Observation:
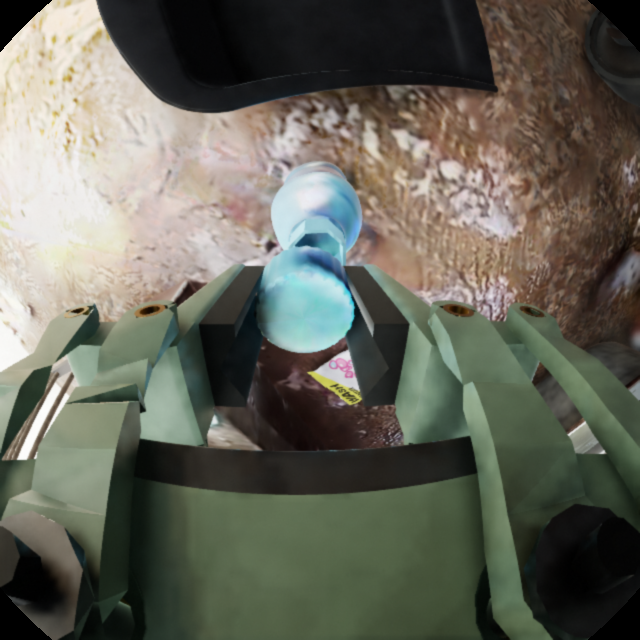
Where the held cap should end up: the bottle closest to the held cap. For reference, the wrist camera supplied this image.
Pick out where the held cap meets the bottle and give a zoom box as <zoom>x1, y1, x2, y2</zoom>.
<zoom>220, 200, 370, 350</zoom>
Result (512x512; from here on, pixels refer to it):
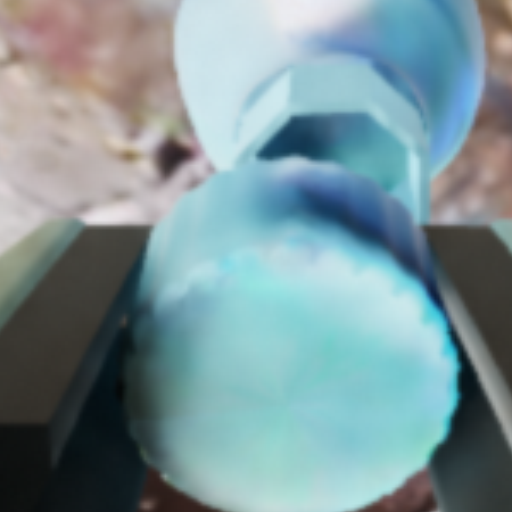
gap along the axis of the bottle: 25.3 mm
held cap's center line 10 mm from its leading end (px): x=288, y=345
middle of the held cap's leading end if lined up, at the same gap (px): x=337, y=292
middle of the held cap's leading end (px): x=288, y=293
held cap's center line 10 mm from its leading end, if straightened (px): x=286, y=345
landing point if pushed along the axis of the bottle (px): x=293, y=194
